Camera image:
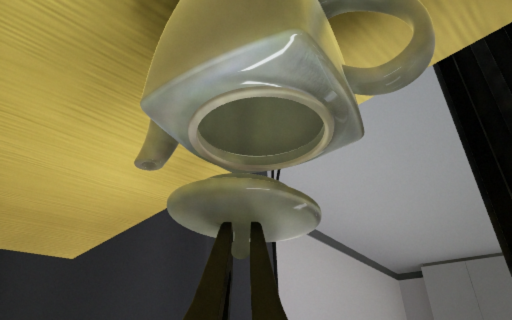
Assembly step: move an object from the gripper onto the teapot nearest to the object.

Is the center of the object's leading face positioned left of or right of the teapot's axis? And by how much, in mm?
6.0 mm left
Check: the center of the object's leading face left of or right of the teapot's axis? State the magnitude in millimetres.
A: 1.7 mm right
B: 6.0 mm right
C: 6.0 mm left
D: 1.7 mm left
C
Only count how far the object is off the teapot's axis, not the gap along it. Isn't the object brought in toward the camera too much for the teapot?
No
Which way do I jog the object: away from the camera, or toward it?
toward
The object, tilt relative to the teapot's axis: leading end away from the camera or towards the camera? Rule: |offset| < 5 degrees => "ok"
ok
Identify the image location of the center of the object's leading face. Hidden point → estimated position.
(245, 196)
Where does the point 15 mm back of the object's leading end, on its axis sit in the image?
(242, 233)
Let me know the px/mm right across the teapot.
3.0
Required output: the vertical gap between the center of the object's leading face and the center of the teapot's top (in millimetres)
9.2
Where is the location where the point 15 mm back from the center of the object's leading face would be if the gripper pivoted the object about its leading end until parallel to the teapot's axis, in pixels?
(246, 234)
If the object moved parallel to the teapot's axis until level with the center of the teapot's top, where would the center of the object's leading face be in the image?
(245, 174)
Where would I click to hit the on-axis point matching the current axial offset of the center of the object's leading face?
(262, 162)
